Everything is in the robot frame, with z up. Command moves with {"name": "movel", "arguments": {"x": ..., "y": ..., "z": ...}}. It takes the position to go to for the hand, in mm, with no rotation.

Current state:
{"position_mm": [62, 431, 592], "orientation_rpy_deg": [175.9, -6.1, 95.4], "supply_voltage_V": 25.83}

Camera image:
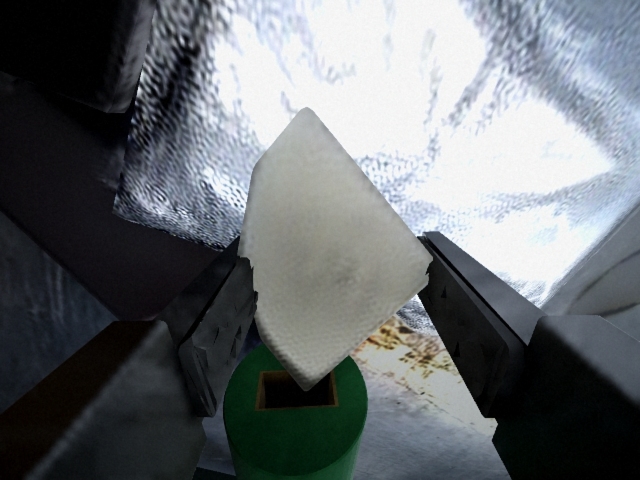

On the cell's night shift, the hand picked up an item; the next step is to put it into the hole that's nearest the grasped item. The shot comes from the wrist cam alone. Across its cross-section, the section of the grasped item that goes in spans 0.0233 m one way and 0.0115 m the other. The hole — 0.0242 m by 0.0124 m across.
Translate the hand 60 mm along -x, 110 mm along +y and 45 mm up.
{"name": "movel", "arguments": {"x": 2, "y": 541, "z": 637}}
